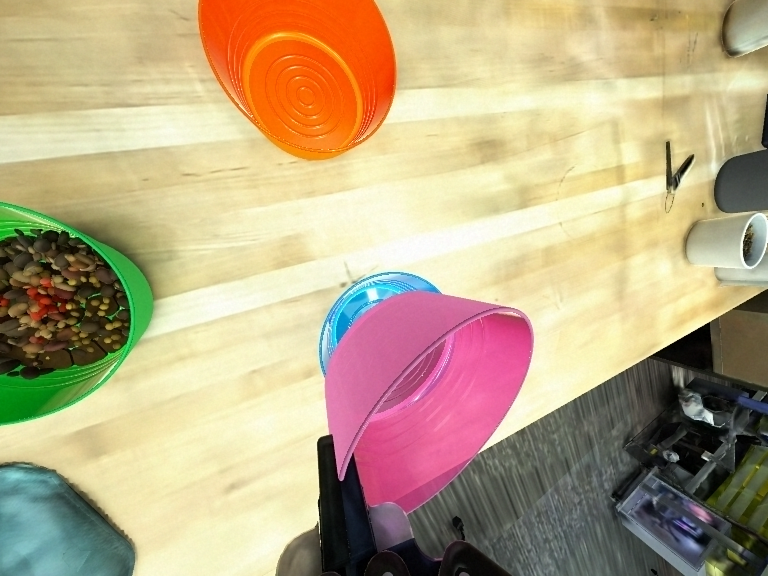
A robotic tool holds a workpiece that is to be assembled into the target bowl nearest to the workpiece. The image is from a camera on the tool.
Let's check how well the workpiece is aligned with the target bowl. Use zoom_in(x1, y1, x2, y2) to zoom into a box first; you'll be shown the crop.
zoom_in(210, 140, 530, 460)
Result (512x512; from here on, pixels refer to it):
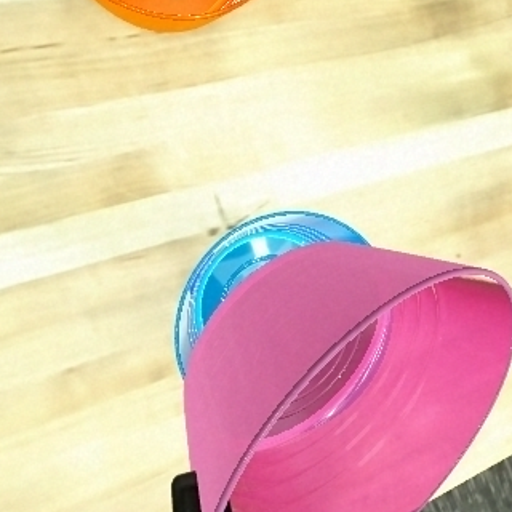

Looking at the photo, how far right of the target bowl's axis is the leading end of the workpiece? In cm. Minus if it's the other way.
-1.43

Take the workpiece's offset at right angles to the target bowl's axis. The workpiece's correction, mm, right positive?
14.3 mm

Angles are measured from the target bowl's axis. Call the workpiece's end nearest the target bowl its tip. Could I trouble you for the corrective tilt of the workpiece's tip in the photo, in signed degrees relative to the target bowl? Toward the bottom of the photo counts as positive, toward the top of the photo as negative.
+16°

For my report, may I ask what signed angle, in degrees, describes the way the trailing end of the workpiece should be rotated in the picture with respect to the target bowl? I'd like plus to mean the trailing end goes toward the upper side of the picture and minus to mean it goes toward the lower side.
+16°

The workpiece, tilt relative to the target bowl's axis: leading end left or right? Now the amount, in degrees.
left, 15 deg

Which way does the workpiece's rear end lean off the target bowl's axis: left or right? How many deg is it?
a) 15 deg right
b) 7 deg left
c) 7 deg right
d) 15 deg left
a

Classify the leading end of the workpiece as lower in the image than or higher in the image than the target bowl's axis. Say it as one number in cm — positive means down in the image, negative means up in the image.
-0.80
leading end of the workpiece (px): (298, 350)
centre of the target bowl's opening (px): (293, 327)
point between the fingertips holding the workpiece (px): (197, 490)
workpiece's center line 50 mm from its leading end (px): (395, 451)
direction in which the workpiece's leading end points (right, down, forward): [-0.53, -0.38, 0.76]
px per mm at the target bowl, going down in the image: 1.9
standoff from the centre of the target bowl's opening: 4.39 cm
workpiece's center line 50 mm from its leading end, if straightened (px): (366, 422)
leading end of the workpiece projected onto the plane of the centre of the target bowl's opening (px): (266, 315)
